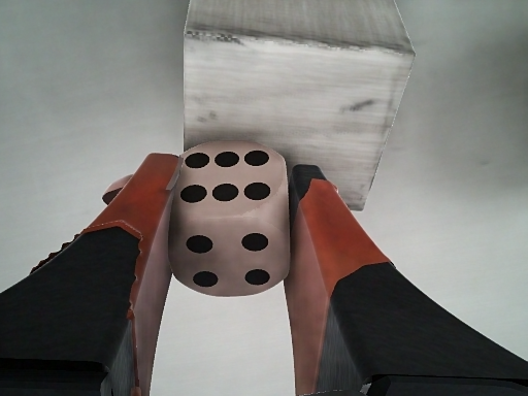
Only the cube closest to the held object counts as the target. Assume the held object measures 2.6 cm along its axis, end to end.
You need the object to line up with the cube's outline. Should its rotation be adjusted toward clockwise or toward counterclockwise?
It should be adjusted toward clockwise.
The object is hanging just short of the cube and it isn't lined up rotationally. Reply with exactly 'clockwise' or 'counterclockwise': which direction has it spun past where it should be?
counterclockwise
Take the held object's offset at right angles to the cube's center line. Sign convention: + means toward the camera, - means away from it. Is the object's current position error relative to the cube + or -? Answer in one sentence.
The error is -.
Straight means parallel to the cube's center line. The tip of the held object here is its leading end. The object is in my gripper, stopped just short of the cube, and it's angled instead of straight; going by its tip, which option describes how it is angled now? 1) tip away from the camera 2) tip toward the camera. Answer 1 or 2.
1
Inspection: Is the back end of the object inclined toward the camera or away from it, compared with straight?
The back end is inclined 2.2° toward the camera.
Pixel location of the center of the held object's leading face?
(232, 180)
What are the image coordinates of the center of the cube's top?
(286, 136)
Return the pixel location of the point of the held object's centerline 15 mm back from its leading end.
(230, 223)
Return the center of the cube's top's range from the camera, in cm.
12.7 cm
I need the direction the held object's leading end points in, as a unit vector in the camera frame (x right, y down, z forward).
[-0.02, -0.68, 0.73]
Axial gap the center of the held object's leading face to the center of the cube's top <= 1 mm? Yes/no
Yes
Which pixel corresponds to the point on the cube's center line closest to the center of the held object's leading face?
(286, 138)
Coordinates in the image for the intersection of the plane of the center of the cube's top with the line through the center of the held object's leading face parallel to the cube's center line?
(232, 178)
